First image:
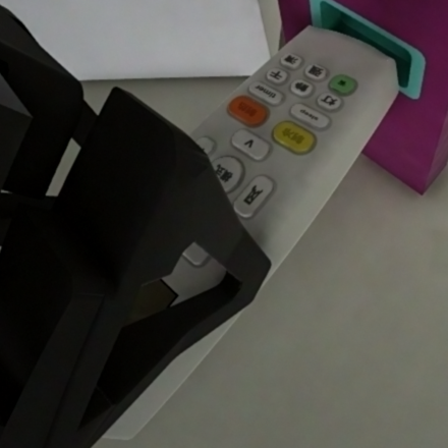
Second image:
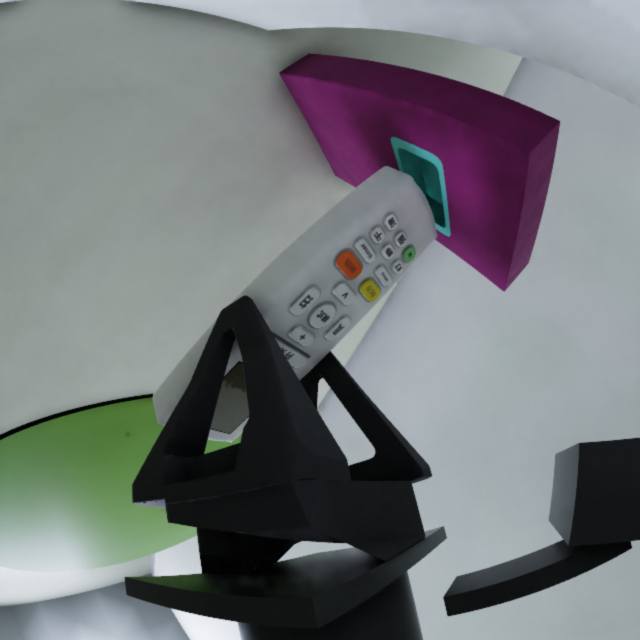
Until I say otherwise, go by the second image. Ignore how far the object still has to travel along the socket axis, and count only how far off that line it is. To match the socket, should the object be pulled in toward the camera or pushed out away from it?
Pulled in
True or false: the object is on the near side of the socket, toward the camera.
False
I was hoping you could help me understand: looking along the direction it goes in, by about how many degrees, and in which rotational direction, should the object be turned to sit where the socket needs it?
9° clockwise
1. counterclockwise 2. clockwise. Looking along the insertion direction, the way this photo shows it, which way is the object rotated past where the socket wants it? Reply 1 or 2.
1
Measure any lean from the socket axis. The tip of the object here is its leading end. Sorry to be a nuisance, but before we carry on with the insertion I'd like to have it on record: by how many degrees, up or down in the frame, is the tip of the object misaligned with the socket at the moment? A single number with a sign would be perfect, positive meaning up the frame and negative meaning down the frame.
+2°
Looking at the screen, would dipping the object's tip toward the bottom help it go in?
Yes
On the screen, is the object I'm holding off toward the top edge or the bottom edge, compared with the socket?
bottom
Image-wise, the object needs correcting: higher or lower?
Higher
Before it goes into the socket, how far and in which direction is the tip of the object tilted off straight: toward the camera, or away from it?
4° toward the camera
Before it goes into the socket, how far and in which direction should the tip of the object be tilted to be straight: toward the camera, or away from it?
4° away from the camera
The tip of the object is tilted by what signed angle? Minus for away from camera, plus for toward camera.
+4°
